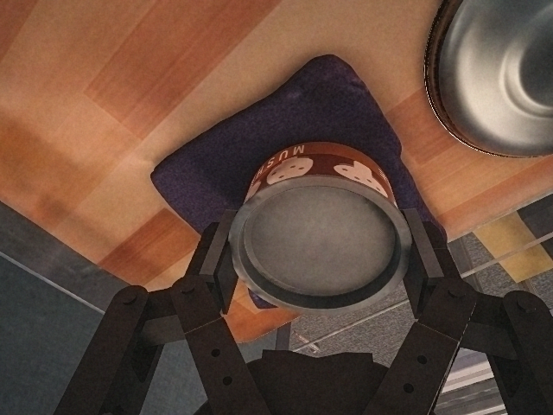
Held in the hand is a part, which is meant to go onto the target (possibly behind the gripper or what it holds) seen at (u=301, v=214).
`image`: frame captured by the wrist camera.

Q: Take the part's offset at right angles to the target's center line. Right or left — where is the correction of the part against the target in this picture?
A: Left
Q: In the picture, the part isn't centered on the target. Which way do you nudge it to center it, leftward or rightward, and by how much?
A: Leftward, 7.6 mm
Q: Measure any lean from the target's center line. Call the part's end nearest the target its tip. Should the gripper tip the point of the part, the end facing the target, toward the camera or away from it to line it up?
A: Toward the camera
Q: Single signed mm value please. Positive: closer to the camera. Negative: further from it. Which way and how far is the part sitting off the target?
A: 9.4
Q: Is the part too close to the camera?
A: Yes.
